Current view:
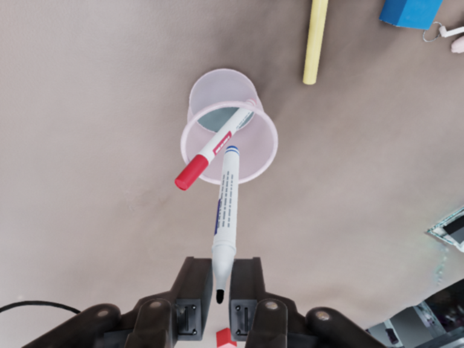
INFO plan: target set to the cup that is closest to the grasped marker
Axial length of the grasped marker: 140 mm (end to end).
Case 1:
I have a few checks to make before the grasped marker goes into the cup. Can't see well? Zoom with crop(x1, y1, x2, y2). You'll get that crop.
crop(140, 50, 340, 250)
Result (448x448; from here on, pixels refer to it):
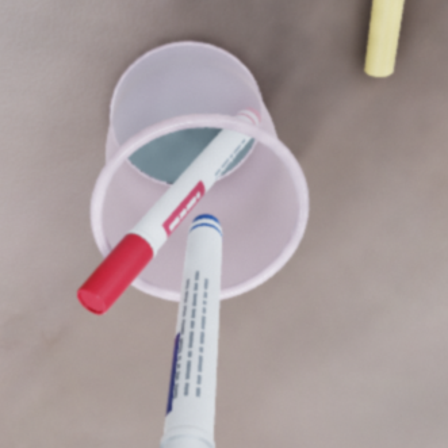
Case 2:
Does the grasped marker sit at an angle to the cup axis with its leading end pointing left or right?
right
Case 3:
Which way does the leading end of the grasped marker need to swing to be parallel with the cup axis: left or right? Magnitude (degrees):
left, 8.4°
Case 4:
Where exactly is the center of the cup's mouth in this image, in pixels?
(201, 220)
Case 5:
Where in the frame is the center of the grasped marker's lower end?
(206, 225)
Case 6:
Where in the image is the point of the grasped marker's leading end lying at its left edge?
(191, 226)
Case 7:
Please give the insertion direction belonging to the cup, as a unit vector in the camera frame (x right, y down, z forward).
[-0.10, -0.61, 0.78]
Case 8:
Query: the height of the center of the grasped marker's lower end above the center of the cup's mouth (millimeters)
4 mm
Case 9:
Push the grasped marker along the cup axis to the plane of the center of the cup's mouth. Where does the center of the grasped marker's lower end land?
(205, 220)
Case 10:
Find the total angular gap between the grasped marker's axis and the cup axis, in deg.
8.4°
